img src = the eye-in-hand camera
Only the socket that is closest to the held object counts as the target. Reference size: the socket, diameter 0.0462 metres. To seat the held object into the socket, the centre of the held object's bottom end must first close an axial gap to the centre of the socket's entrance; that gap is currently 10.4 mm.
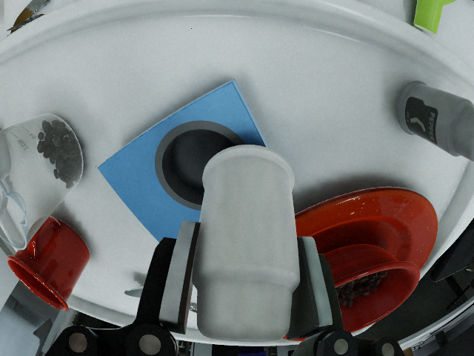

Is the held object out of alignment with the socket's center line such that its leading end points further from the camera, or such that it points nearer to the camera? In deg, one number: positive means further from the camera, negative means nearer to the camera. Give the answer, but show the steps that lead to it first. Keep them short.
If it were straight, the held object would be seen about 30° from end-on
It's seen about 45° from end-on
Its rear end leans 45 - 30 = 15° further from the camera, so its leading end points nearer to the camera
Answer: -15

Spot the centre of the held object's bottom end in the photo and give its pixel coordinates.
(248, 181)

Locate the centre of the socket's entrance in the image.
(202, 170)

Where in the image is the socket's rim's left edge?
(162, 164)

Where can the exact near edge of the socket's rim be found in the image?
(207, 129)

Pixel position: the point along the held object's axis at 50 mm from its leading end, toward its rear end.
(245, 281)

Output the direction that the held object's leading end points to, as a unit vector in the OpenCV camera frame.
[0.06, -0.69, 0.72]

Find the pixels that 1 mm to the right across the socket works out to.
1.8

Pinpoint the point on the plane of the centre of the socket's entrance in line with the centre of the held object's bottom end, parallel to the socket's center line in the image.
(248, 171)
